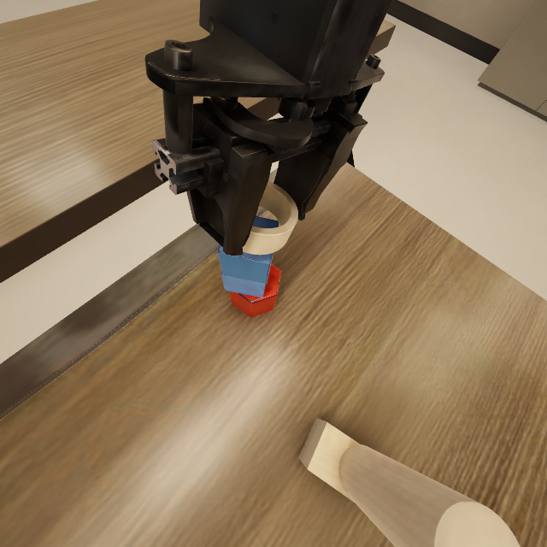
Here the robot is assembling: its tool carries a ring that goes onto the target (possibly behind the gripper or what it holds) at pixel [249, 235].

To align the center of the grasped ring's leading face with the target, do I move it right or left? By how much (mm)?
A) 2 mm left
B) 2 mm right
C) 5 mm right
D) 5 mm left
A
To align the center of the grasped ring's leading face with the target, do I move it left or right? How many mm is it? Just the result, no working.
2 mm left
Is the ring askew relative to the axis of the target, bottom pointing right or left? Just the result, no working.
left
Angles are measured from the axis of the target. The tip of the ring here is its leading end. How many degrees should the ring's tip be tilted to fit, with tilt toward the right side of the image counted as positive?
11.5°
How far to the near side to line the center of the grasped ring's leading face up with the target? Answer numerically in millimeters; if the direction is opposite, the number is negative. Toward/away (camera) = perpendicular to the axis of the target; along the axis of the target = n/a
2
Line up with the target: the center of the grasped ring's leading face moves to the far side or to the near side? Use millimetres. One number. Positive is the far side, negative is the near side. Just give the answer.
-2
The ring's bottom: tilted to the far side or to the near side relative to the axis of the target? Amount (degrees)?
9.3 degrees to the near side
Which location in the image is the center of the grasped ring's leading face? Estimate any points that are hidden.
(252, 224)
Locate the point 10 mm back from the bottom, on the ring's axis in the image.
(257, 211)
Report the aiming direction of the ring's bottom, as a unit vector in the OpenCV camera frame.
[-0.29, 0.54, 0.79]
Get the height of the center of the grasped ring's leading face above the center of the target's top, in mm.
8
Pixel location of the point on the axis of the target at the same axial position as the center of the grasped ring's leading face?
(249, 227)
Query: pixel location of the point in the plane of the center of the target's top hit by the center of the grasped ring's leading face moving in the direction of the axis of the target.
(252, 233)
